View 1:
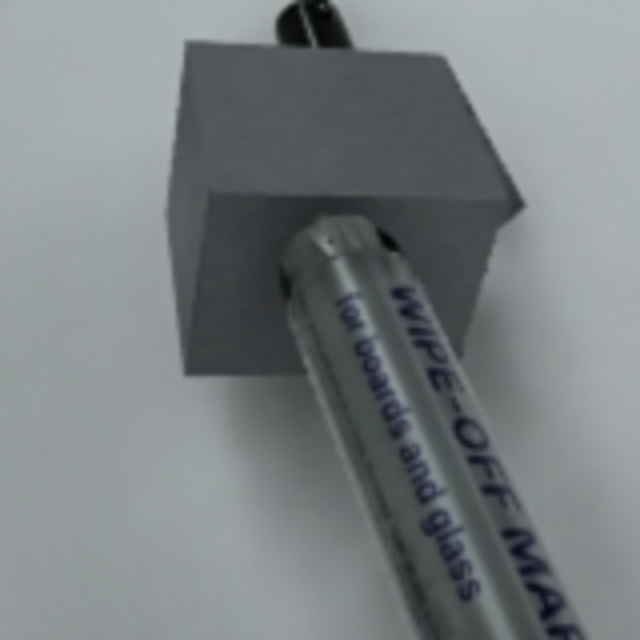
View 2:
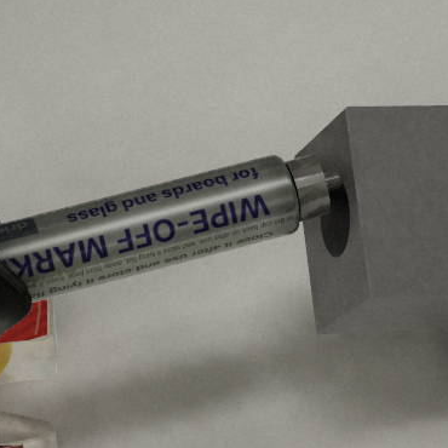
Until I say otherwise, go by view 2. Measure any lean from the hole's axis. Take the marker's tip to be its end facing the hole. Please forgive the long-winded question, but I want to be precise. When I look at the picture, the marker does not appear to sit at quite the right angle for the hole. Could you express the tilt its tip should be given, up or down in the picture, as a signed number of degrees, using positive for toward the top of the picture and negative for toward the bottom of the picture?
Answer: -13°
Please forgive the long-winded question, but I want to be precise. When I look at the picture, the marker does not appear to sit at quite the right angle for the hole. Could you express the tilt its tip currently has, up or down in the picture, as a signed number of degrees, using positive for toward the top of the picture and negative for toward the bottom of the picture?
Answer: +13°
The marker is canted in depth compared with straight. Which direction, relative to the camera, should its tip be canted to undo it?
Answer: Away from the camera
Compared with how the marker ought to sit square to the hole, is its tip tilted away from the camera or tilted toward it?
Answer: Toward it
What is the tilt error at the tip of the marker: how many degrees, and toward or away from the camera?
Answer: 5° toward the camera
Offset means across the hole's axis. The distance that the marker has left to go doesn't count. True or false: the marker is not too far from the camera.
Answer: True
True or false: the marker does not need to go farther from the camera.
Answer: False
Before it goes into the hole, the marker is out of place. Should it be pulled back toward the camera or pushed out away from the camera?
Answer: Pushed out
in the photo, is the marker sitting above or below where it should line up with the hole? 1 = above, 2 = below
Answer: 1
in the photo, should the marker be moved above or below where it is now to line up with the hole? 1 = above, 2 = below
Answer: 2
